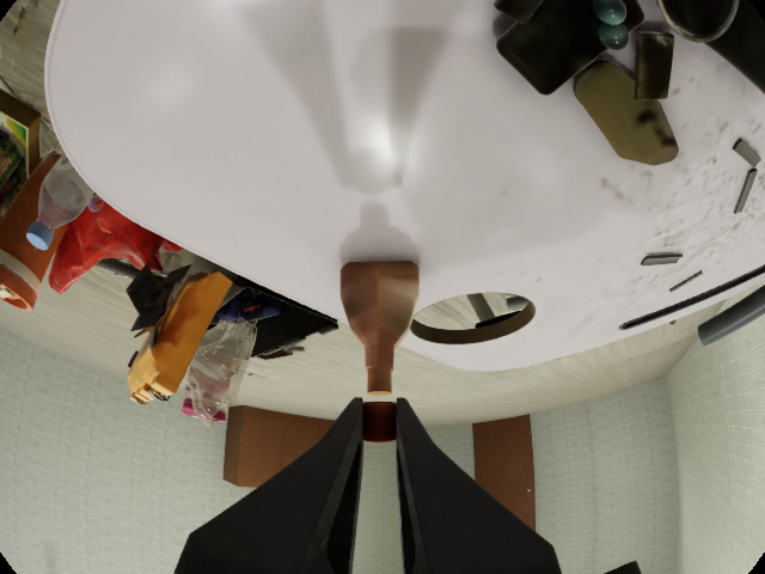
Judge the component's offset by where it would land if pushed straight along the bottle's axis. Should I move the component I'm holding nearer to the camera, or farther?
I should move it farther.

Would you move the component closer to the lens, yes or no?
No

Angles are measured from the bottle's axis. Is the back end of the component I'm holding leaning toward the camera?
No.

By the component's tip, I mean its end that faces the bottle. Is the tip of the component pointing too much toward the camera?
Yes

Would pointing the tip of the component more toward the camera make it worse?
Yes
